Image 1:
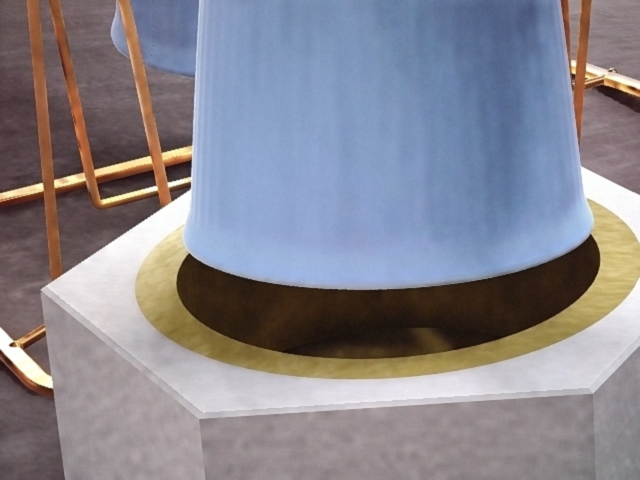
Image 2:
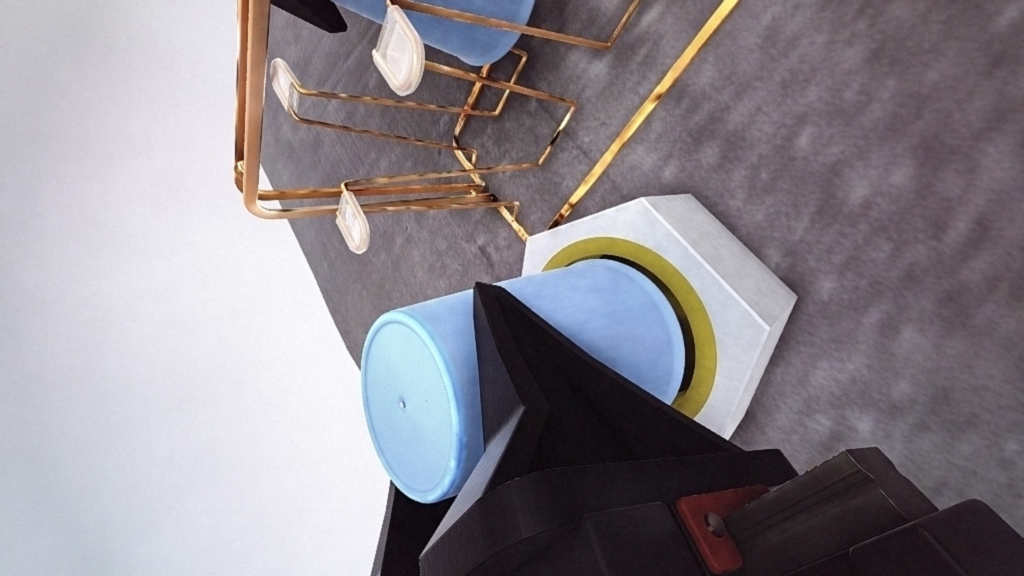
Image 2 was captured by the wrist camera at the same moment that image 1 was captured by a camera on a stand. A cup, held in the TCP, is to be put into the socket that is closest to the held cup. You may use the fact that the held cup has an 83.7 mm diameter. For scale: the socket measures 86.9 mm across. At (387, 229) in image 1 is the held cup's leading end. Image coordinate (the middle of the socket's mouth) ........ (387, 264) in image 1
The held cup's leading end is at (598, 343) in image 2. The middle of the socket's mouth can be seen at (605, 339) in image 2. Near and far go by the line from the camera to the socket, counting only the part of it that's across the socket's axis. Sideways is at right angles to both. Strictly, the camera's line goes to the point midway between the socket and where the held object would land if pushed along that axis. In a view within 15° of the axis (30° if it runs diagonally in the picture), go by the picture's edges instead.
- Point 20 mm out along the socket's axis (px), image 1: (381, 174)
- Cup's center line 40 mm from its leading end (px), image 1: (380, 36)
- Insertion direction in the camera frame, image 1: [0.07, 0.92, 0.40]
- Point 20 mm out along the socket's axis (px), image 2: (583, 351)
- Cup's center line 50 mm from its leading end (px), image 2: (530, 365)
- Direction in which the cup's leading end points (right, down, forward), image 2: [0.71, -0.07, 0.71]
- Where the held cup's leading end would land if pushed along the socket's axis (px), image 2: (606, 339)
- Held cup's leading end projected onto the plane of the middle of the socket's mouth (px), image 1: (390, 264)
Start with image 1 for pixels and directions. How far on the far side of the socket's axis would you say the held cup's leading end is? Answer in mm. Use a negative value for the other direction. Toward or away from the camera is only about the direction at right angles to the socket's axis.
0.0
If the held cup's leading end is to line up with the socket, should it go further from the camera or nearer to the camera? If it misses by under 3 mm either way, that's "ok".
ok
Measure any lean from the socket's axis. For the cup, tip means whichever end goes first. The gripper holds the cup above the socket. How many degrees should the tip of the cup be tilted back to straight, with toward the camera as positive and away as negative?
-7°
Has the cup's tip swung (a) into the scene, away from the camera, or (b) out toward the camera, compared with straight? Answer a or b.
b
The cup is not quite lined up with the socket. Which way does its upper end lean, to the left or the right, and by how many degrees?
To the right, 2°
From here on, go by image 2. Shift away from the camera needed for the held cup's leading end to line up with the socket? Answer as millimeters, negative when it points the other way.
0.5
